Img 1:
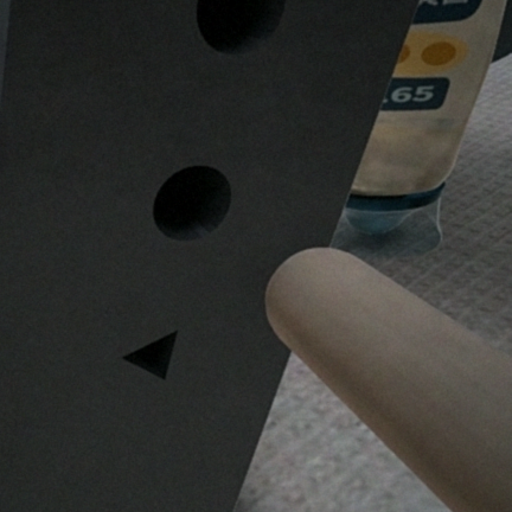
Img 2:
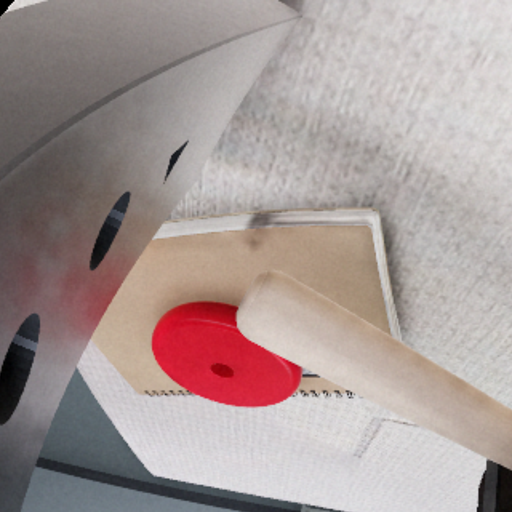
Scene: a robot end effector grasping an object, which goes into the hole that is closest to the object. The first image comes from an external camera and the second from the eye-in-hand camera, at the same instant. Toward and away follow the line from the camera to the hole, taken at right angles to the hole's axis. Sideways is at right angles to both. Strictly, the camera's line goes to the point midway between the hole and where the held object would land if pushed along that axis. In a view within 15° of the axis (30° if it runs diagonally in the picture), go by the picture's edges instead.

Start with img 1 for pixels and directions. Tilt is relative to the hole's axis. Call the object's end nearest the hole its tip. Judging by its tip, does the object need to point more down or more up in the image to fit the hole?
up
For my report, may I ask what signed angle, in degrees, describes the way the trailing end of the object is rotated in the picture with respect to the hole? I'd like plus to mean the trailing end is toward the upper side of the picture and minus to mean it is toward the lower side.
+2.1°
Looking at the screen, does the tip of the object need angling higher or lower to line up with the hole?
Higher
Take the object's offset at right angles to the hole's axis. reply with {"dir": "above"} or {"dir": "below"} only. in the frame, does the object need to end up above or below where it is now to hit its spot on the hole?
{"dir": "below"}
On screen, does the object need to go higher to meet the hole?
No
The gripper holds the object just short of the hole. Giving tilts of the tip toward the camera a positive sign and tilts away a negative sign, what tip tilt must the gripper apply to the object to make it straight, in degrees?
+2.0°
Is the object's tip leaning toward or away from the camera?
It's leaning away from the camera.
